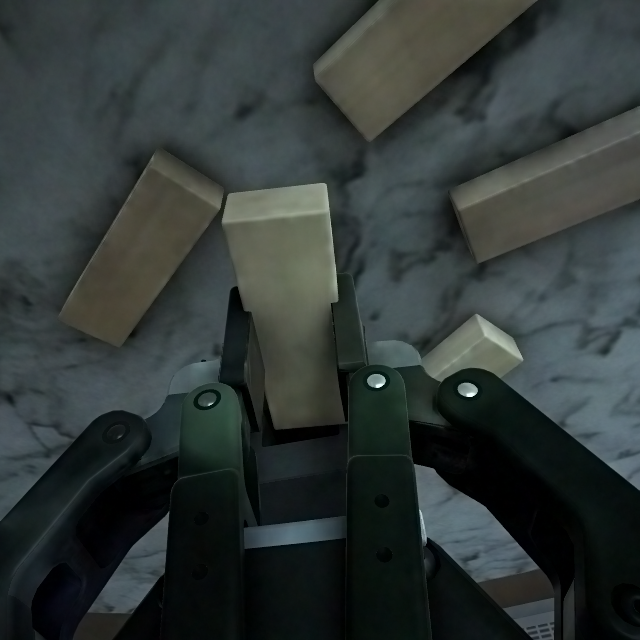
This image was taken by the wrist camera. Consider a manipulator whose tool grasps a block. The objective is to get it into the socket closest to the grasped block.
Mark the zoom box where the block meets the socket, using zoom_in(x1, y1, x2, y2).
zoom_in(70, 200, 410, 540)
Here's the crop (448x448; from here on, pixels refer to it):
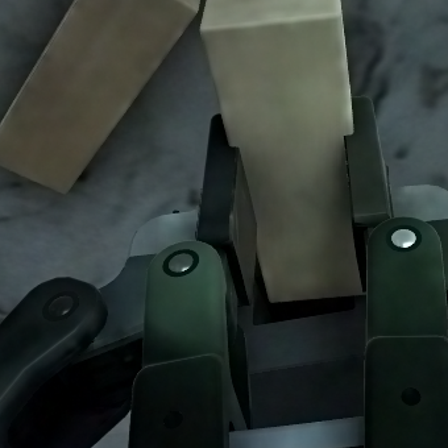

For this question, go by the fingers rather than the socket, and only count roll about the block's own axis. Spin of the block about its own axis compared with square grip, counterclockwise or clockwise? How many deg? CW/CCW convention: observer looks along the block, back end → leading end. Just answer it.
Clockwise, 1°

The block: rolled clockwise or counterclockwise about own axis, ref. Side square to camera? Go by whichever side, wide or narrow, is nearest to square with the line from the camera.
Clockwise

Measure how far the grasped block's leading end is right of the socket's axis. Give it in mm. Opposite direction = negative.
+5.2

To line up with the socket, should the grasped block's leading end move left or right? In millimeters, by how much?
Left, 5.2 mm

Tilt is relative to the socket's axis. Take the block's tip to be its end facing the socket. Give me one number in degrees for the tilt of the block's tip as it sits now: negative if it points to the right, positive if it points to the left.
+6°
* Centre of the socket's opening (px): (303, 292)
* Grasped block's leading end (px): (319, 276)
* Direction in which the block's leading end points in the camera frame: [0.11, 0.76, 0.64]

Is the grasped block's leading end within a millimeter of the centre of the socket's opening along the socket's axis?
No
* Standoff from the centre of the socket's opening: 4.1 mm
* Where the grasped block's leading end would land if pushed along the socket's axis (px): (323, 287)
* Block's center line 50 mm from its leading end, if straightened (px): (266, 120)
